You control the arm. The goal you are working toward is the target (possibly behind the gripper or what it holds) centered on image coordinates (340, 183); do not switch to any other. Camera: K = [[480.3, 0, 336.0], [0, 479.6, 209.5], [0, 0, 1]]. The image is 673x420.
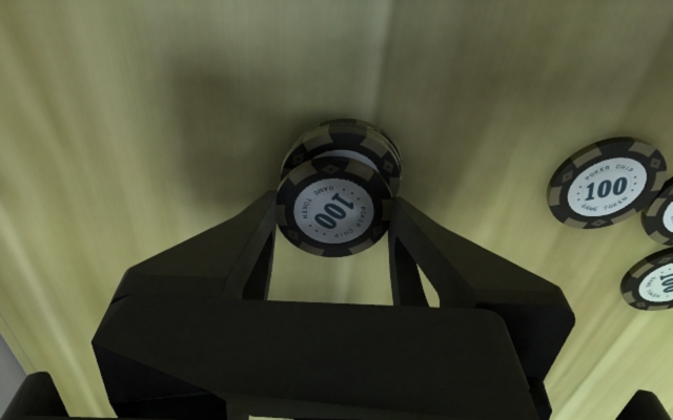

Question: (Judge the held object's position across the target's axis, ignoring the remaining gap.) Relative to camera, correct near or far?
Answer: Near
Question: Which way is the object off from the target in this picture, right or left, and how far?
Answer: Left, 2.4 mm
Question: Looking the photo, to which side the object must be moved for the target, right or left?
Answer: Right
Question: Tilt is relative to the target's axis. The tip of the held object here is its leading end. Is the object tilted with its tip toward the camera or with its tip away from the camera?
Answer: It's tilted 5° with its tip away from the camera.
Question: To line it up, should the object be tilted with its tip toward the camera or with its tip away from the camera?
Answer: Tilt it 5° with its tip toward the camera.
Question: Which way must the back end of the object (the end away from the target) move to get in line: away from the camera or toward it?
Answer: Away from the camera
